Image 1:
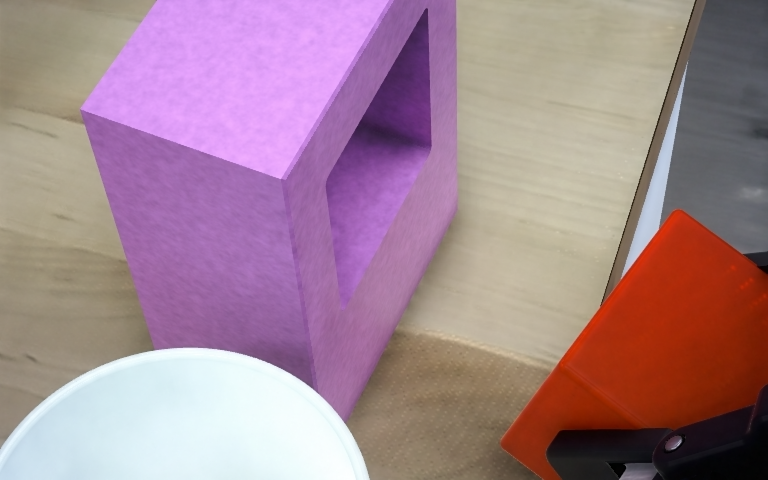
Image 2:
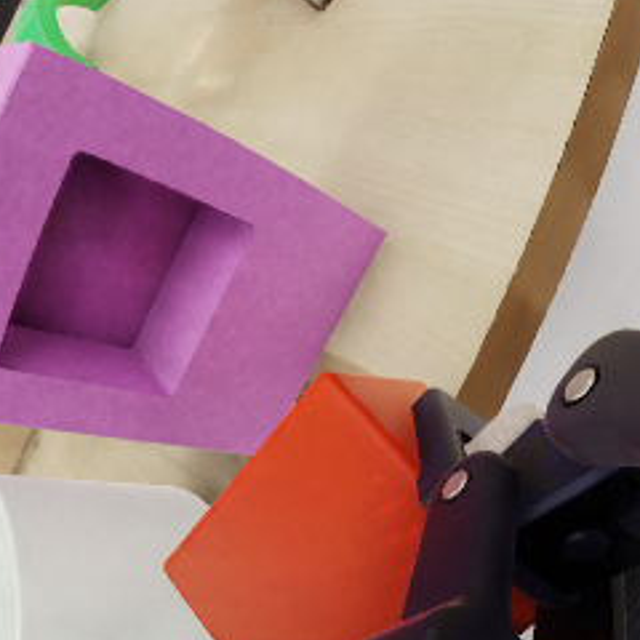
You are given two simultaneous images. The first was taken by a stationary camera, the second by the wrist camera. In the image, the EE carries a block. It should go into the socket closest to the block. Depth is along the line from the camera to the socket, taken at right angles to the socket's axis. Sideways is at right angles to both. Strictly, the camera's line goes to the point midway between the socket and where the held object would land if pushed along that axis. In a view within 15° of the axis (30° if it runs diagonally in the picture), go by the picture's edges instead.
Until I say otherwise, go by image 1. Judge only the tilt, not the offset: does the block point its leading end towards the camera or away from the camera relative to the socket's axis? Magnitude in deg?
towards, 7°
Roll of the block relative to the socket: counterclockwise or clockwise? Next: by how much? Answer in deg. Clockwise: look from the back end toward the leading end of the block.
clockwise, 1°
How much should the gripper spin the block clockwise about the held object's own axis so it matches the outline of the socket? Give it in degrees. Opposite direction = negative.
-1
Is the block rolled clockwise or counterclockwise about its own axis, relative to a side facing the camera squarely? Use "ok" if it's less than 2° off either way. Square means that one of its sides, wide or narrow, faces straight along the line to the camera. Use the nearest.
clockwise
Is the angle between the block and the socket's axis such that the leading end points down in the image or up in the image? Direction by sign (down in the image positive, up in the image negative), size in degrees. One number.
-17
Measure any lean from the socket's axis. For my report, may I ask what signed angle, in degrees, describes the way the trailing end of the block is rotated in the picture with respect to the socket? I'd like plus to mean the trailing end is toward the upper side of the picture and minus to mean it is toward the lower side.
-17°
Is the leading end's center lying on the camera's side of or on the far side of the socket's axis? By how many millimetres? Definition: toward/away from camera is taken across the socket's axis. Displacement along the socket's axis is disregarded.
far side, 14 mm
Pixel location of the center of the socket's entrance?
[383, 163]
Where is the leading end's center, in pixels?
[582, 328]
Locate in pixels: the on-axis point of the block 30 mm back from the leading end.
[688, 405]
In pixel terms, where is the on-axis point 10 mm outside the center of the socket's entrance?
[422, 176]
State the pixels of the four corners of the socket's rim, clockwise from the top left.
[427, 4], [431, 149], [341, 315], [324, 180]
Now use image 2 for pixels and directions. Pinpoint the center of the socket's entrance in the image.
[128, 290]
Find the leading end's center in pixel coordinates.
[301, 463]
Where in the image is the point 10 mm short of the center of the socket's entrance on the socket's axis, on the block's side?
[144, 305]
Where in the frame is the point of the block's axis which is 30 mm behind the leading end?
[395, 572]
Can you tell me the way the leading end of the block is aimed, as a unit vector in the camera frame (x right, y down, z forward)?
[-0.60, -0.70, 0.39]
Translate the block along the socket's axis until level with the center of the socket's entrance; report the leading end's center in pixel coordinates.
[183, 345]
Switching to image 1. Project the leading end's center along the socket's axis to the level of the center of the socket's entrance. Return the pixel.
[369, 252]
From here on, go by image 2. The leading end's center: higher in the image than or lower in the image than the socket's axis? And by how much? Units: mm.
0 mm
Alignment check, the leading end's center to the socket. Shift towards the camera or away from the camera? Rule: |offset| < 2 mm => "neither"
towards
